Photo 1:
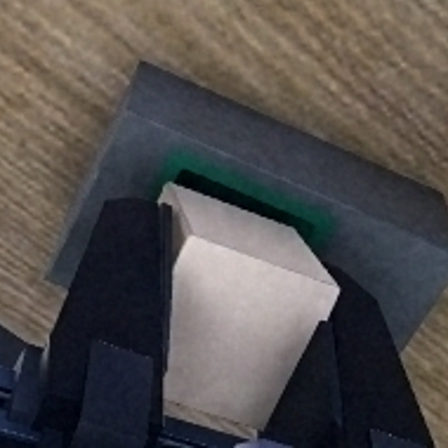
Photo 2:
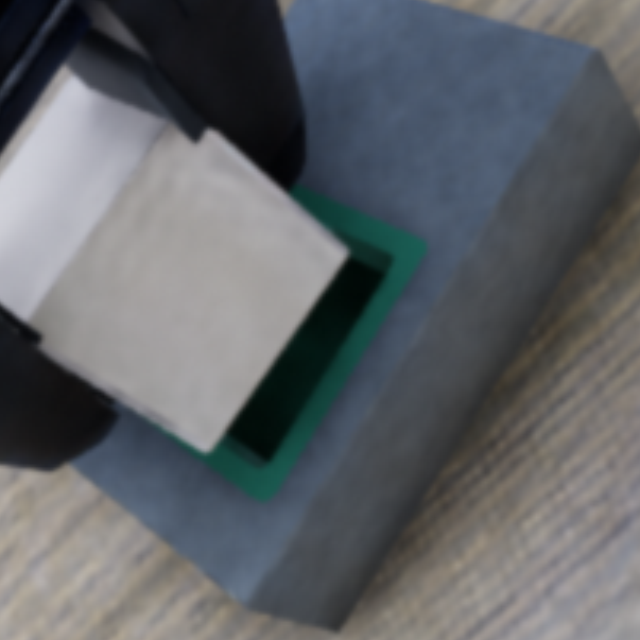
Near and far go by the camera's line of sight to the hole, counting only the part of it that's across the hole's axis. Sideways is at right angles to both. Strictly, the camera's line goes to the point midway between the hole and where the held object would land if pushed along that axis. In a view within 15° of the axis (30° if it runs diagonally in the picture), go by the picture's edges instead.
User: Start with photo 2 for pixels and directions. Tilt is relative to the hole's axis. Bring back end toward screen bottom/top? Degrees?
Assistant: Toward screen bottom, 5°

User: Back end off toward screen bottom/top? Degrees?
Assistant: Toward screen top, 5°

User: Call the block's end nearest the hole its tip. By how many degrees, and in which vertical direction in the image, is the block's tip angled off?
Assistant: 5° down

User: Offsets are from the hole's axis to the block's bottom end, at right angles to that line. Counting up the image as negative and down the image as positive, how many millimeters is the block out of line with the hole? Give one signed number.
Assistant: +2.4 mm

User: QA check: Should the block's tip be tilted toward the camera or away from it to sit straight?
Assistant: The tip should be tilted 18° away from the camera.

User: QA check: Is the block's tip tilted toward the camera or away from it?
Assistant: The tip is tilted 18° toward the camera.

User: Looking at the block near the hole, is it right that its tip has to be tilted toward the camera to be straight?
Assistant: No
